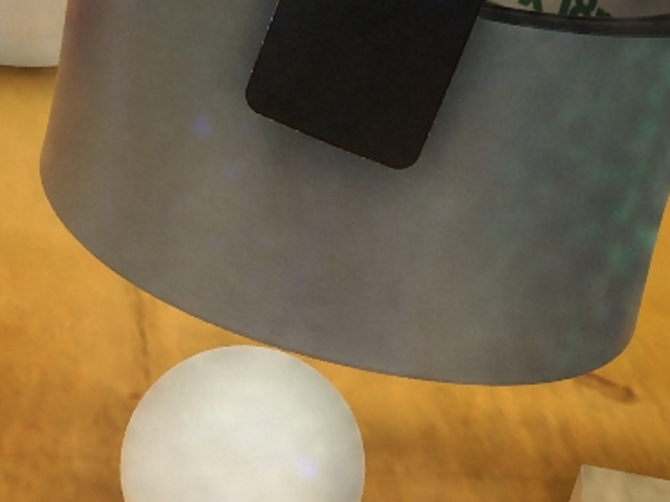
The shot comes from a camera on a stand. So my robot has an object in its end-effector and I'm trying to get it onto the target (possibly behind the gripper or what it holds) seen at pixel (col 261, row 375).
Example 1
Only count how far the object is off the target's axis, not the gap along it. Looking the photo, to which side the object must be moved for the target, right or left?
Left
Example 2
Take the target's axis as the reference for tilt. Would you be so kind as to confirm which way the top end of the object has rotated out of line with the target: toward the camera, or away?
Away
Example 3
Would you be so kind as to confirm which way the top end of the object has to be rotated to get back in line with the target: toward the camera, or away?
Toward
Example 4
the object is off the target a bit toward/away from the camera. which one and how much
toward, 4.3 mm
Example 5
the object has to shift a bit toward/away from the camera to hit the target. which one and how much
away, 4.3 mm
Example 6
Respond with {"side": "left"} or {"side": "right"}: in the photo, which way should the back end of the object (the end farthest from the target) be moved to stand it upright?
{"side": "left"}
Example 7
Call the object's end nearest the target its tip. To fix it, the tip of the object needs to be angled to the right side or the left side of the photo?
It needs to be angled to the right side.
